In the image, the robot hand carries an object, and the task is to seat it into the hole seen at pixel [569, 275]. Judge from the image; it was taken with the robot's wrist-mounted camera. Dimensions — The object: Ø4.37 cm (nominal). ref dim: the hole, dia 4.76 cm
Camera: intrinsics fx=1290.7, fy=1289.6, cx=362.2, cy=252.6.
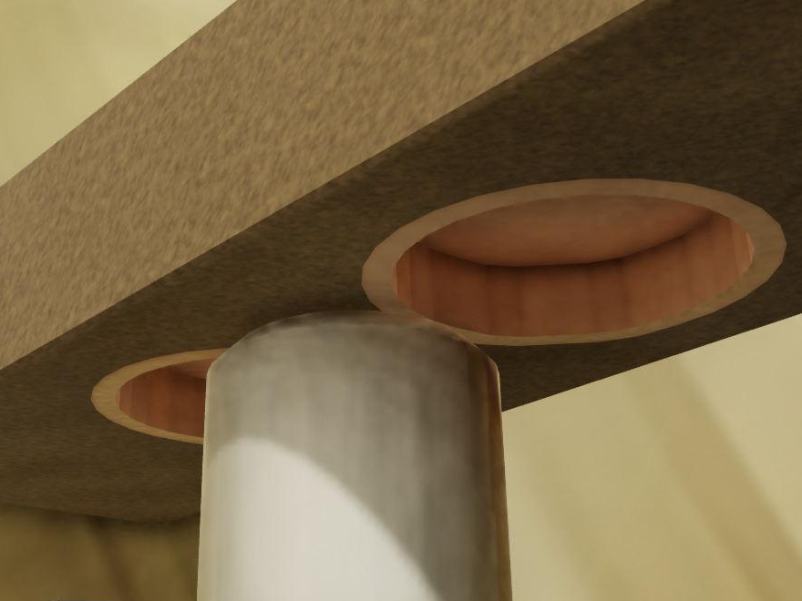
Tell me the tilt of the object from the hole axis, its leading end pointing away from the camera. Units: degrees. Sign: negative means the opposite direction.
1
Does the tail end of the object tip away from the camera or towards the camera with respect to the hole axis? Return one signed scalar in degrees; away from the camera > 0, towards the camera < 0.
-1
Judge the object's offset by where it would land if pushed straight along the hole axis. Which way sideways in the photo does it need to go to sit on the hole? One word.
right
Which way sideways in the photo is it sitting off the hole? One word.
left
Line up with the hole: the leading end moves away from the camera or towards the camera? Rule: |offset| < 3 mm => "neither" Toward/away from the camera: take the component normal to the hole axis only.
Towards
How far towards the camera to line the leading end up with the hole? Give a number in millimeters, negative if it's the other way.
23.9
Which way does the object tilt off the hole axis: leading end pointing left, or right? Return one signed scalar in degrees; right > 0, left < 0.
1
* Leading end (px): (353,355)
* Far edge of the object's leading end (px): (363,397)
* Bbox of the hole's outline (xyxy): [392, 194, 753, 336]
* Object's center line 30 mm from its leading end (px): (354,553)
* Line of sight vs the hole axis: 68°
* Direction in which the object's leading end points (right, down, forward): [-0.01, -0.91, 0.42]
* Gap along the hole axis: 1.4 mm
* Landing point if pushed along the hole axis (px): (352,346)
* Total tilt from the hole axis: 1°
